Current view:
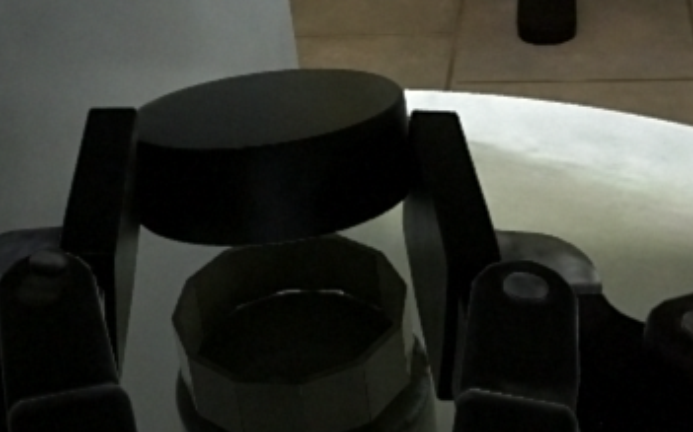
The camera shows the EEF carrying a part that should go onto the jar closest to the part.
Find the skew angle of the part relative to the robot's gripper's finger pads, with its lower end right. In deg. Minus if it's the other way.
8.5
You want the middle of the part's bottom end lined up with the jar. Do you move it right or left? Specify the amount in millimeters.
0.4 mm left
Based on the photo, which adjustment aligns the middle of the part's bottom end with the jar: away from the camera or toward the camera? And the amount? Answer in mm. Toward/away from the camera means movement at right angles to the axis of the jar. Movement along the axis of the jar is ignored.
0.1 mm away
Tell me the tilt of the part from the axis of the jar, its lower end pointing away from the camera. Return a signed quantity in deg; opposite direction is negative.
-13.9
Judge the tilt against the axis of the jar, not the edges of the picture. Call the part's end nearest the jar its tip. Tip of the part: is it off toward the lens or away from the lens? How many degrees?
Toward the lens, 13.9°
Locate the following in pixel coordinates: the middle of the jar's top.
[288, 302]
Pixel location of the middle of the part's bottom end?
[273, 193]
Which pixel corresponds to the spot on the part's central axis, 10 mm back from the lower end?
[264, 131]
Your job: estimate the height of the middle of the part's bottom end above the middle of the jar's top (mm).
20.8
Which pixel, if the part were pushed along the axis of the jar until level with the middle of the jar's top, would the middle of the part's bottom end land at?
[291, 302]
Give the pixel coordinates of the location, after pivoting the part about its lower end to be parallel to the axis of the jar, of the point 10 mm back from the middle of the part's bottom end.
[265, 138]
